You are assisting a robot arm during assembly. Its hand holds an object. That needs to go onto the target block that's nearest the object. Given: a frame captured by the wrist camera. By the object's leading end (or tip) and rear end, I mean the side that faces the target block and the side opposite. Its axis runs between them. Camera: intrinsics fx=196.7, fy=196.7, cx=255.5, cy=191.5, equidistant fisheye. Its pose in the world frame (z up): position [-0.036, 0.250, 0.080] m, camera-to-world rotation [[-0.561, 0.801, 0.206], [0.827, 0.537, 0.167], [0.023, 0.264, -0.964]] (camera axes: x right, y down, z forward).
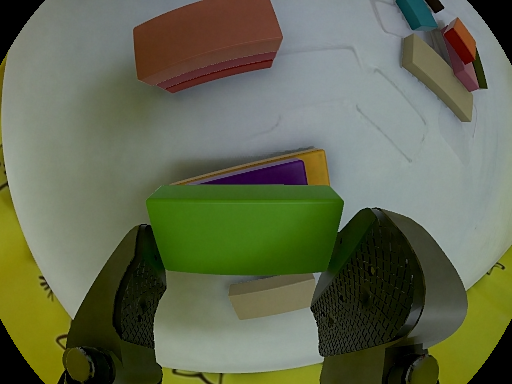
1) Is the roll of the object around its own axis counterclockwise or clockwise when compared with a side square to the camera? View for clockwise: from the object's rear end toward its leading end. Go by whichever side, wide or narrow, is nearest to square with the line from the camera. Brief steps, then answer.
Across its leading end, its midline runs from (167, 220) to (324, 221)
Square to the camera, that would run from (166, 215) to (323, 226)
So it's rolled about 4° counterclockwise
Answer: counterclockwise

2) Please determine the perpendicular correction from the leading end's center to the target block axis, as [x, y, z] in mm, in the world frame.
[0.5, 0.2, 0.0]

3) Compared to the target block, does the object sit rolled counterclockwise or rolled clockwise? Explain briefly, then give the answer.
Across its leading end, its midline runs from (167, 220) to (324, 221)
Matched to the target block, that would run from (172, 235) to (325, 204)
So it's rolled about 13° clockwise
Answer: clockwise

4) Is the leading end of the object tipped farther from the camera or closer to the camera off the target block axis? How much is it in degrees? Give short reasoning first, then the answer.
Leading end at (244, 222)
10 mm back along its center line: (243, 238)
If it were straight, that would be at (243, 235)
The difference has a component of 3.7 px farther from the camera
At about 2.78 px/mm, that's 3.7 / 2.78 = 1.3 mm
Its rear end leans asin(1.3 / 10) = 7° that way, so its leading end points closer to the camera
Answer: closer, 7°

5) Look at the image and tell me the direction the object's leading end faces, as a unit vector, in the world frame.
[-0.11, -0.07, -0.99]
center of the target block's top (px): (245, 205)
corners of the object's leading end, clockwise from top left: (160, 184), (331, 184), (318, 251), (174, 250)
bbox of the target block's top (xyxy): [175, 158, 314, 245]
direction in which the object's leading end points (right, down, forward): [-0.01, -0.39, 0.92]
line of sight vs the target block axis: 19°
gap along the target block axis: 19.5 mm
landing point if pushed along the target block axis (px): (246, 204)
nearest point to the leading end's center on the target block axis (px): (244, 223)
